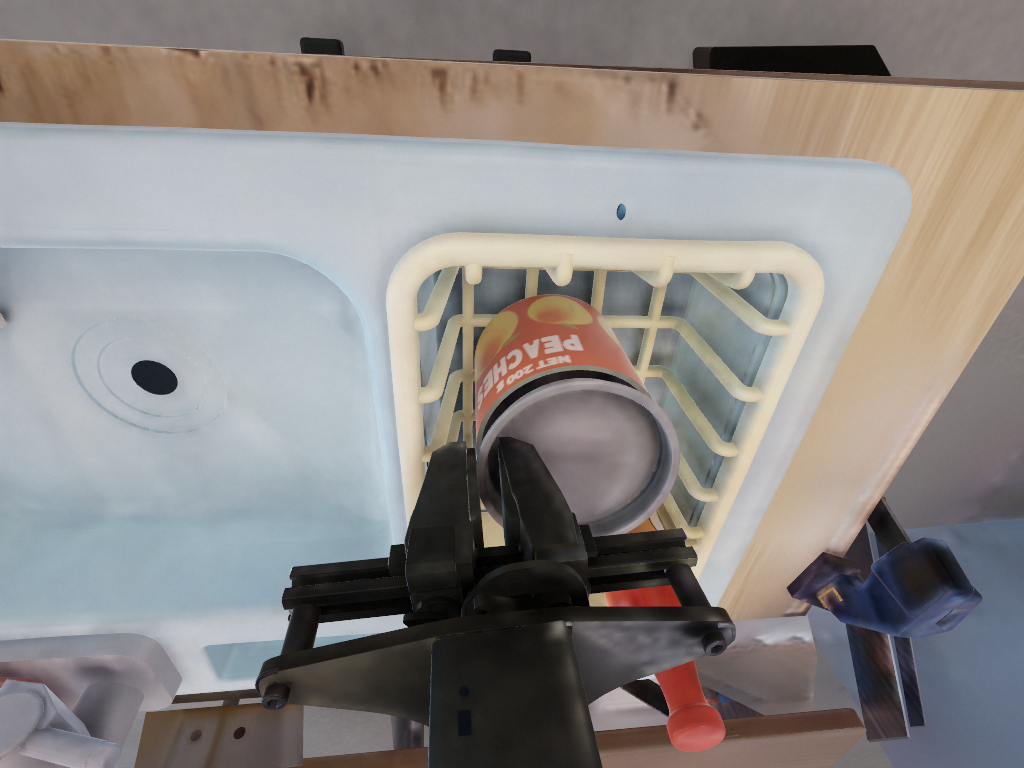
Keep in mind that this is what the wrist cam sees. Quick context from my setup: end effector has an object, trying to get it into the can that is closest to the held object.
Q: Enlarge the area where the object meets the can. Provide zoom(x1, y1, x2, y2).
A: zoom(450, 300, 790, 640)
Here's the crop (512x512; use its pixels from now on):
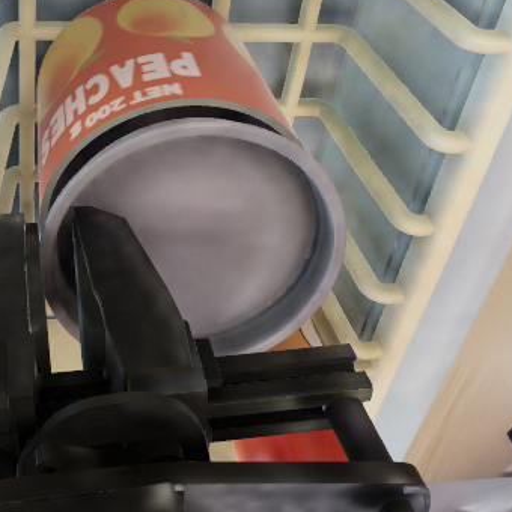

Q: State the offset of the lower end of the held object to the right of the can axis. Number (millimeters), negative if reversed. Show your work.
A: Leading end at [186, 236], can at [178, 215]
Gap along the axis ≈ 6.9 mm
Pushed straight in, it lands at [180, 215]
Its miss has a component of 2.0 px to the right
Scale that way ≈ 4.4 px/mm
Offset = 2.0 / 4.4 = 0.5 mm
Final answer: 0.5

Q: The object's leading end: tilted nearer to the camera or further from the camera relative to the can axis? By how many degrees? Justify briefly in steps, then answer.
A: If it were straight, the object would be seen about 44° from end-on
It's seen about 38° from end-on
Its back end leans 44 - 38 = 6° nearer to the camera, so its leading end points further from the camera
Final answer: further, 6 deg

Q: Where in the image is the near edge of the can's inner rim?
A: [148, 111]

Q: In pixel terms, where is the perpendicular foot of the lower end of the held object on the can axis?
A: [184, 236]

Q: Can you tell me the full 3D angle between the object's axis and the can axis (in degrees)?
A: 7 deg
